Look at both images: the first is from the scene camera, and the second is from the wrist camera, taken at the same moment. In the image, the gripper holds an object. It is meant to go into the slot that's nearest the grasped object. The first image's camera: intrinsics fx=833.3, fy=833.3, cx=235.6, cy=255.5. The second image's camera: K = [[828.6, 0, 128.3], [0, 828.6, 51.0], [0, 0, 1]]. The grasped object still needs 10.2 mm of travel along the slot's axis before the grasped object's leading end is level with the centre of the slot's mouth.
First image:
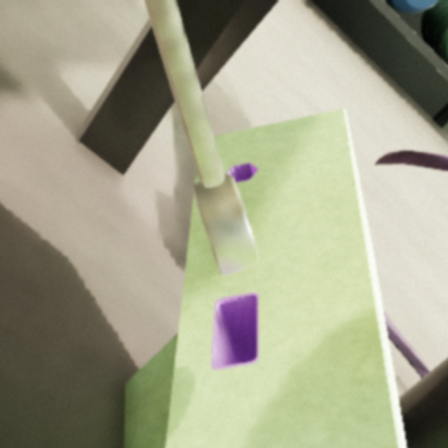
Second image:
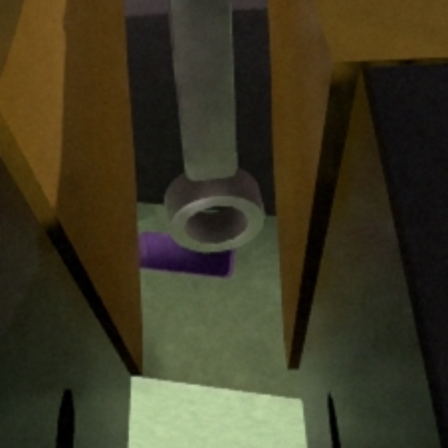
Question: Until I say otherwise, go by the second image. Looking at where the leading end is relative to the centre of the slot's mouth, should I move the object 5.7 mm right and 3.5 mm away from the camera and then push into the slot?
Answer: No. That move goes the wrong way. Roll the object 14° clockwise, as seen from its rear end. Move the object 5.7 mm left and 3.5 mm away from the camera. Then guide it straight in.
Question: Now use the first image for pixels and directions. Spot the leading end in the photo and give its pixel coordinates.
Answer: (236, 260)
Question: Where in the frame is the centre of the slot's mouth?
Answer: (235, 329)
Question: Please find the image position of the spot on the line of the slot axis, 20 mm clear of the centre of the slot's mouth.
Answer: (205, 241)
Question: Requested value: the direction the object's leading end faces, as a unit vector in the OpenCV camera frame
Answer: [0.22, 0.75, 0.62]
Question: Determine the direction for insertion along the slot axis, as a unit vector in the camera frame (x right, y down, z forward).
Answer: [0.25, 0.76, 0.60]
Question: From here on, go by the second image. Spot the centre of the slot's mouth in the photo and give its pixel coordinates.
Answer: (184, 254)
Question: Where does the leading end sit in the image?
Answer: (215, 237)
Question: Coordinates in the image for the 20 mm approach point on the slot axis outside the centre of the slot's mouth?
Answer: (180, 186)
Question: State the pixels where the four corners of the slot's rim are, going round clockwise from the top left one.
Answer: (143, 232), (232, 241), (228, 277), (136, 266)
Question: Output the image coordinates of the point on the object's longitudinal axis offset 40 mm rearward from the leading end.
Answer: (204, 76)
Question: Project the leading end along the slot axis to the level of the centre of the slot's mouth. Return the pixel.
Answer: (216, 269)
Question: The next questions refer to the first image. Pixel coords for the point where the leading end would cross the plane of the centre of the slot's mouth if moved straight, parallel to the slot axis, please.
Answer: (250, 303)
